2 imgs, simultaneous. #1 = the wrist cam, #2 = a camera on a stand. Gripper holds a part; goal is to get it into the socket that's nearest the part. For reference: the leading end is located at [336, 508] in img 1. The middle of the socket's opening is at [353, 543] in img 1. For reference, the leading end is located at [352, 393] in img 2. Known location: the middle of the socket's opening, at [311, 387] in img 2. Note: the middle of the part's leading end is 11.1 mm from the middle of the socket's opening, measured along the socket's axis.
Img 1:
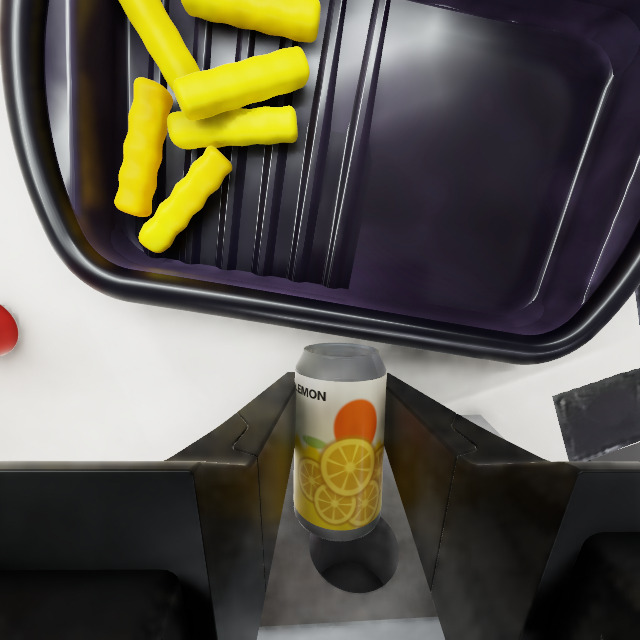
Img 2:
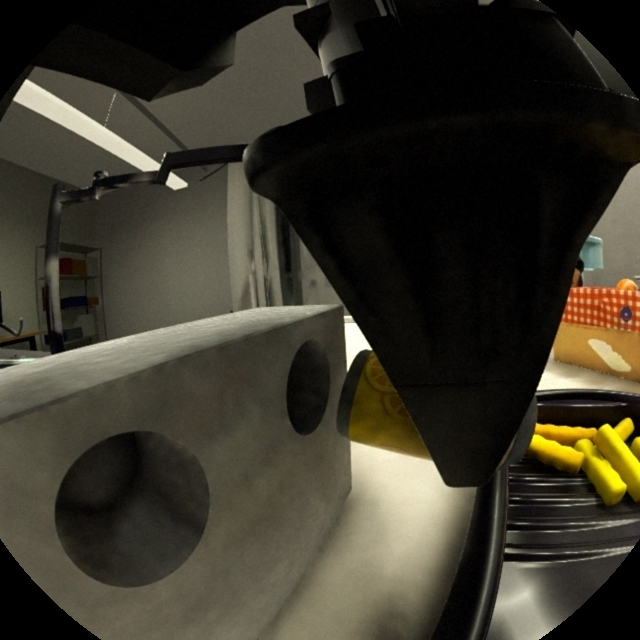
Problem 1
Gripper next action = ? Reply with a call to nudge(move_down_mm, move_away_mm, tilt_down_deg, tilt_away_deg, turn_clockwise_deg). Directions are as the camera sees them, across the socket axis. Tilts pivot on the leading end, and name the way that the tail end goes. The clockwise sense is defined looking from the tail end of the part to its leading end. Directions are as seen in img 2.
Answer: nudge(-0.4, -6.1, -9, -3, 0)
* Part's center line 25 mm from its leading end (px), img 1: [338, 434]
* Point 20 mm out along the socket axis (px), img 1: [355, 492]
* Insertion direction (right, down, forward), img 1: [-0.01, 0.97, 0.26]
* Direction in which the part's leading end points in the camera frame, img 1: [-0.02, 1.00, 0.09]
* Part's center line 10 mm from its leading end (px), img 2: [384, 401]
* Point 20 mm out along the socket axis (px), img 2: [377, 393]
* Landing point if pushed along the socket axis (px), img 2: [319, 390]
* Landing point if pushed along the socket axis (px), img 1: [336, 535]
